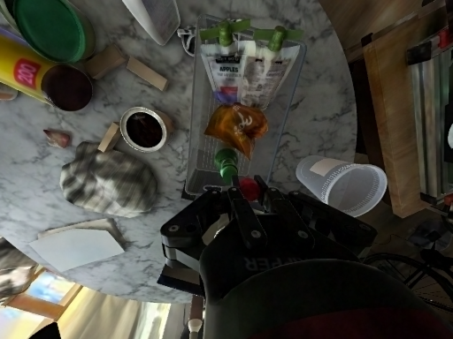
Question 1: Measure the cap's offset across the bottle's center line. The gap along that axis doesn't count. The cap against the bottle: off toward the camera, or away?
away
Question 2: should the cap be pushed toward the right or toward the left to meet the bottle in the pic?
toward the left
